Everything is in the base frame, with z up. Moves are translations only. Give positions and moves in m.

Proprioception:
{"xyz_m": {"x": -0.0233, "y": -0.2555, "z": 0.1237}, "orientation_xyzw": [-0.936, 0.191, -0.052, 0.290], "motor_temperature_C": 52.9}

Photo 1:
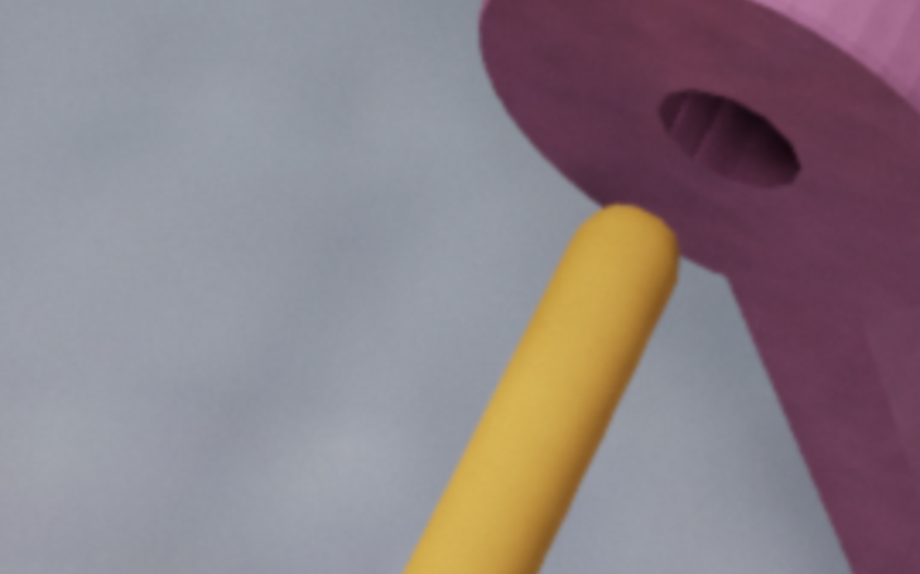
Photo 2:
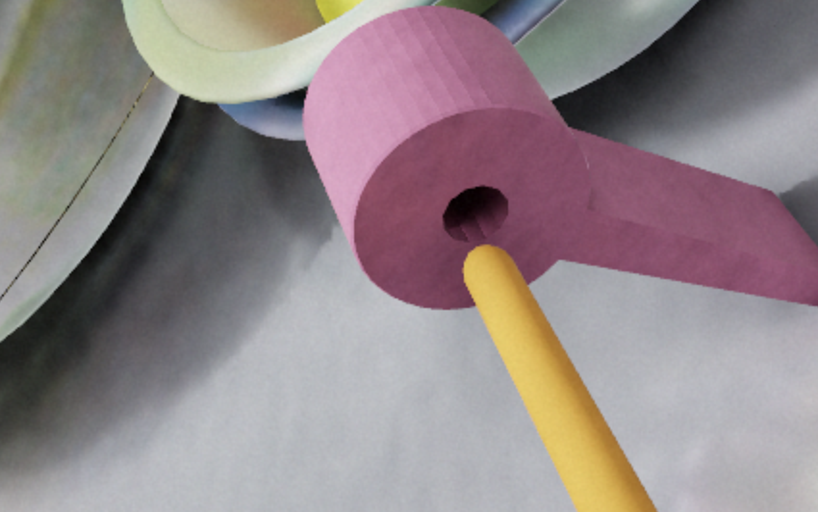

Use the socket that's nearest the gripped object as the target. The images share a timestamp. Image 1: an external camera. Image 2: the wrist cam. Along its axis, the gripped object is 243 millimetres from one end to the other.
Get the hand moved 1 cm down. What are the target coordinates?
{"x": -0.0233, "y": -0.2555, "z": 0.1137}
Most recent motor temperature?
52.9 C
